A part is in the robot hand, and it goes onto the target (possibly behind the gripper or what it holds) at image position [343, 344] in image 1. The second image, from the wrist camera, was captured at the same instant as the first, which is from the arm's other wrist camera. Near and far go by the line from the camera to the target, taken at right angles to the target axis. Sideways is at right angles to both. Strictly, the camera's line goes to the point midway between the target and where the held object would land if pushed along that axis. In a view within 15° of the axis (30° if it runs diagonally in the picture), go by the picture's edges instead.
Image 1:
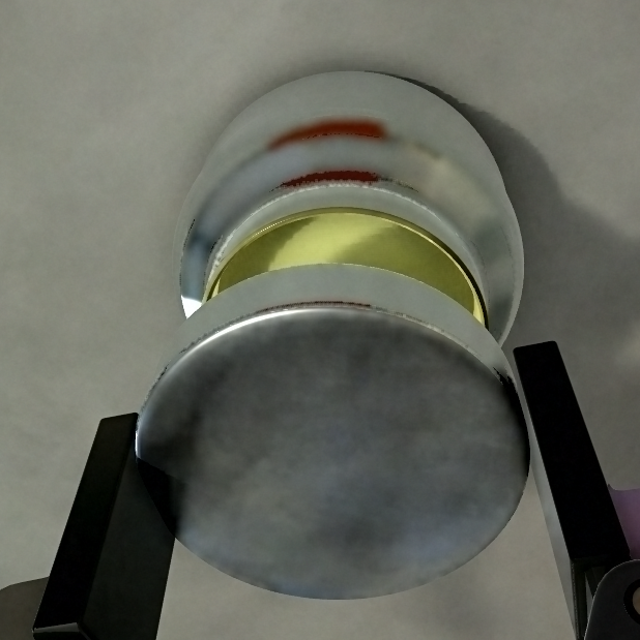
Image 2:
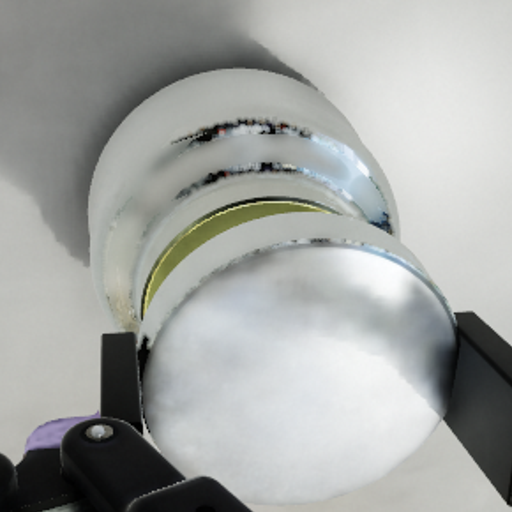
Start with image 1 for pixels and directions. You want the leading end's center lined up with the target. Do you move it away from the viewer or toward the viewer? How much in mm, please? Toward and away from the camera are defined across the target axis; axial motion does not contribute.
Toward, 3.2 mm
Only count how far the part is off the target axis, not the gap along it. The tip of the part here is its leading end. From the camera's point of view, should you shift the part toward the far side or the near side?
The near side
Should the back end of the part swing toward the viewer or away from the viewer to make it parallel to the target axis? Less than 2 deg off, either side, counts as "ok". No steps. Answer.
ok
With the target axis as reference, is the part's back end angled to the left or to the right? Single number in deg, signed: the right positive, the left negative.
0
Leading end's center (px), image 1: (335, 423)
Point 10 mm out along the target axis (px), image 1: (341, 373)
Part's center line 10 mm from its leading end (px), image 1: (332, 462)
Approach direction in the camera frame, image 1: [0.02, -0.50, 0.87]
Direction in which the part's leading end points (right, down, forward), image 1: [0.01, -0.51, 0.86]
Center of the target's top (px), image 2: (264, 312)
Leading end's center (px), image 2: (288, 352)
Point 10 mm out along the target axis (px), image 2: (271, 336)
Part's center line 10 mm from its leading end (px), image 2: (298, 380)
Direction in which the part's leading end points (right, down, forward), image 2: [-0.07, -0.51, 0.86]
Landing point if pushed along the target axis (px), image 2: (270, 301)
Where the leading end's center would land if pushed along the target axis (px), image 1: (339, 357)
